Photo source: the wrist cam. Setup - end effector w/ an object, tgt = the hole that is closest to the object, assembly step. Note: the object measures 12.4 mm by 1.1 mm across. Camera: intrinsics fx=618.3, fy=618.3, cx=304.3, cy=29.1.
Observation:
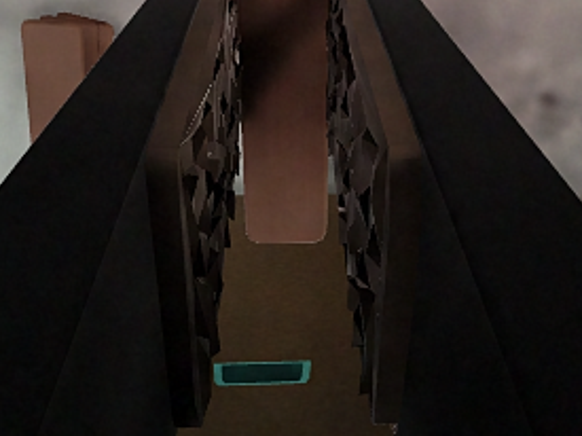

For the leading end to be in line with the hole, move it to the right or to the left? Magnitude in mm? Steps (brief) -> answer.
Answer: Leading end at (286, 243), hole at (262, 373)
Gap along the axis ≈ 33.0 mm
Pushed straight in, it lands at (284, 384)
Its miss has a component of 22.7 px to the right
Scale that way ≈ 5.65 px/mm
Offset = 22.7 / 5.65 = 4.0 mm
=> Left, 4.0 mm
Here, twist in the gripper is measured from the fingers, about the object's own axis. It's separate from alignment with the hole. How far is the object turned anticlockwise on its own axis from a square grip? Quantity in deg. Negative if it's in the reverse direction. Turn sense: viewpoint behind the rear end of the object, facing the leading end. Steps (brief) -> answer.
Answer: Across its leading end, its midline runs from (247, 243) to (324, 242)
Square in the fingers, that would run from (247, 244) to (324, 242)
So it's rolled about 1° clockwise
=> -1
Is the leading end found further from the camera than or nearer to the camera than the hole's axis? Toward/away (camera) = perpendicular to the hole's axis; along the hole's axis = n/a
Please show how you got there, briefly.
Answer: Leading end at (286, 243), hole at (262, 373)
Gap along the axis ≈ 33.0 mm
Pushed straight in, it lands at (284, 384)
Its miss has a component of 12.1 px nearer to the camera
Scale that way ≈ 5.29 px/mm
Offset = 12.1 / 5.29 = 2.3 mm
=> Nearer
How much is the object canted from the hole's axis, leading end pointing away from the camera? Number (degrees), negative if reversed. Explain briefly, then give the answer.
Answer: If it were straight, the object would be seen about 45° from end-on
It's seen about 49° from end-on
Its rear end leans 49 - 45 = 4° further from the camera, so its leading end points nearer to the camera
=> -4
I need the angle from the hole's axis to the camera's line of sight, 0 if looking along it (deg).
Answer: 36 degrees
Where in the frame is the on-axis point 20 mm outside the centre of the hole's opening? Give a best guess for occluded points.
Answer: (261, 292)
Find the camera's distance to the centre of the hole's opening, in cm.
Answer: 12.7 cm
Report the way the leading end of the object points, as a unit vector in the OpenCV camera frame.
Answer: [0.00, 0.93, 0.37]
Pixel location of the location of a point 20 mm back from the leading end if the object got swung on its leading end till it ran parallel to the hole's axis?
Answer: (287, 134)
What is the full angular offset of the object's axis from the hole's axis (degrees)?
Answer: 4 degrees
